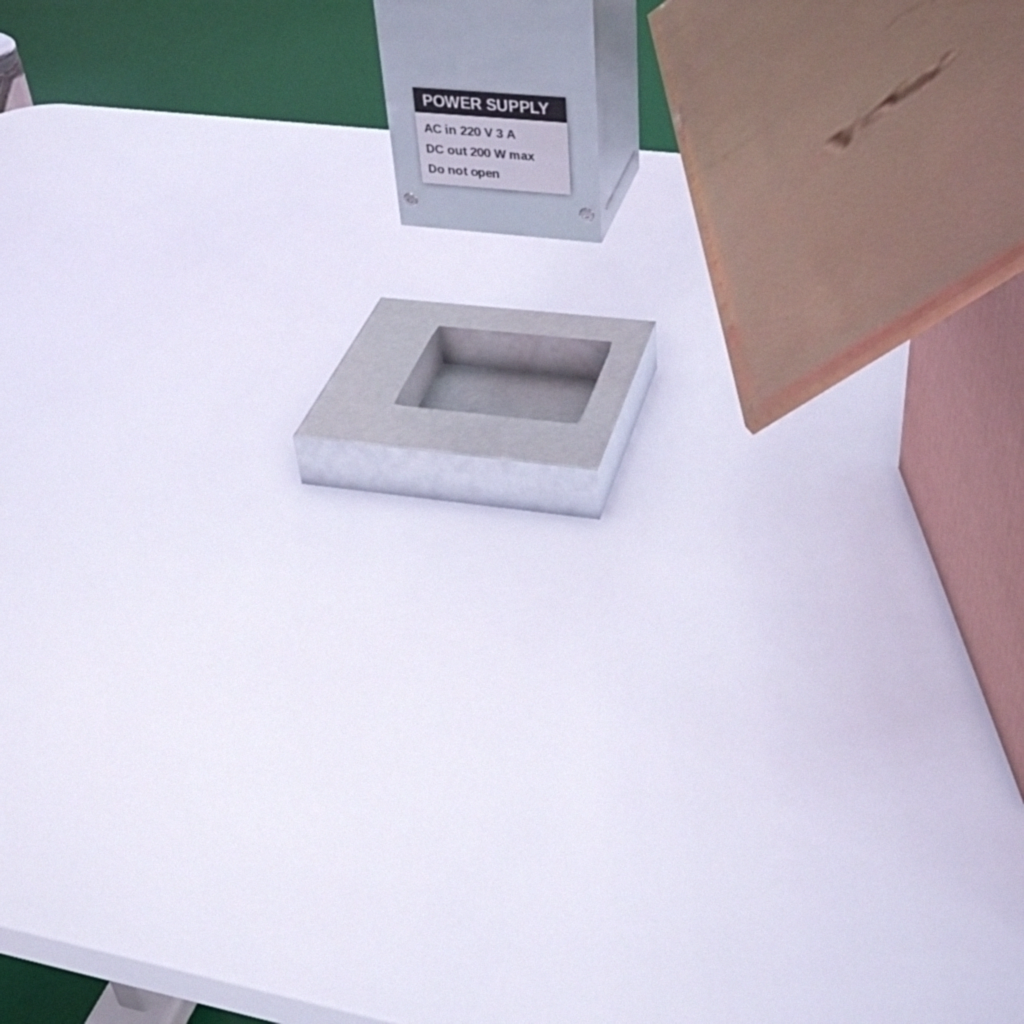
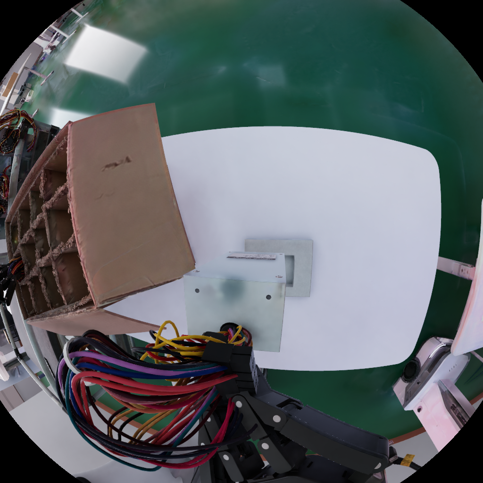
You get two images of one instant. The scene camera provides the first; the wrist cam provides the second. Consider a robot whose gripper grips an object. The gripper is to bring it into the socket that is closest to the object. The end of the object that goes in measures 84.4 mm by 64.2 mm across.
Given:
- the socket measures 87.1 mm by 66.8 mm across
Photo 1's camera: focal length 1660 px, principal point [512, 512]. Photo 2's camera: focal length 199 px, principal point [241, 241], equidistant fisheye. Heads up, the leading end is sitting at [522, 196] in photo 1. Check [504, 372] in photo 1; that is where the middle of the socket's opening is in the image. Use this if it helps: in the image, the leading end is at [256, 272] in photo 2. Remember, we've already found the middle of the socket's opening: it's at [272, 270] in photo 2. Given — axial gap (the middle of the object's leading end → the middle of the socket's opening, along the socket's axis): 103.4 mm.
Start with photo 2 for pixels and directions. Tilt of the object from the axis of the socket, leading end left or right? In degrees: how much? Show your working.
Leading end at [256, 272]
50 mm back along its center line: [250, 282]
If it were straight, that would be at [251, 282]
The difference has a component of 0.3 px left
At about 0.77 px/mm, that's 0.3 / 0.77 = 0.4 mm
Its rear end leans asin(0.4 / 50) = 0° that way
Answer: 0 degrees
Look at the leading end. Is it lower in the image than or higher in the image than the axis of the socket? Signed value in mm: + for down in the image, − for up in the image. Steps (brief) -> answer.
Leading end at [256, 272], socket at [272, 270]
Gap along the axis ≈ 103.4 mm
Pushed straight in, it lands at [262, 260]
Its miss has a component of 10.2 px up in the image
Scale that way ≈ 0.48 px/mm
Offset = 10.2 / 0.48 = 21.2 mm
Answer: -21.2
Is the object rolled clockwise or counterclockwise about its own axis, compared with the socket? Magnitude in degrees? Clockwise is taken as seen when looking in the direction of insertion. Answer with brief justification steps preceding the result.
Across its leading end, its midline runs from [229, 271] to [283, 274]
Matched to the socket, that would run from [229, 271] to [283, 273]
So it's rolled about 1° clockwise
Answer: Clockwise, 1 degree
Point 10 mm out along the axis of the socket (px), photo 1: [503, 354]
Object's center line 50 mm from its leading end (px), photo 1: [514, 81]
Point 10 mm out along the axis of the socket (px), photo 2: [272, 272]
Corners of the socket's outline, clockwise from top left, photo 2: [251, 254], [294, 255], [293, 287], [251, 285]
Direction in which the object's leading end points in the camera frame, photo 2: [0.20, -0.09, 0.98]
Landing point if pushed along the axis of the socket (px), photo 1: [538, 403]
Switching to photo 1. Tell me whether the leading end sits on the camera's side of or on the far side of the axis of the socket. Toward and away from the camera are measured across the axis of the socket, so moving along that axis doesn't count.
Camera's side
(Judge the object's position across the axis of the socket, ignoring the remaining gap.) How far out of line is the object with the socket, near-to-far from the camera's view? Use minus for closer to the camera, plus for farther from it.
-26.9 mm
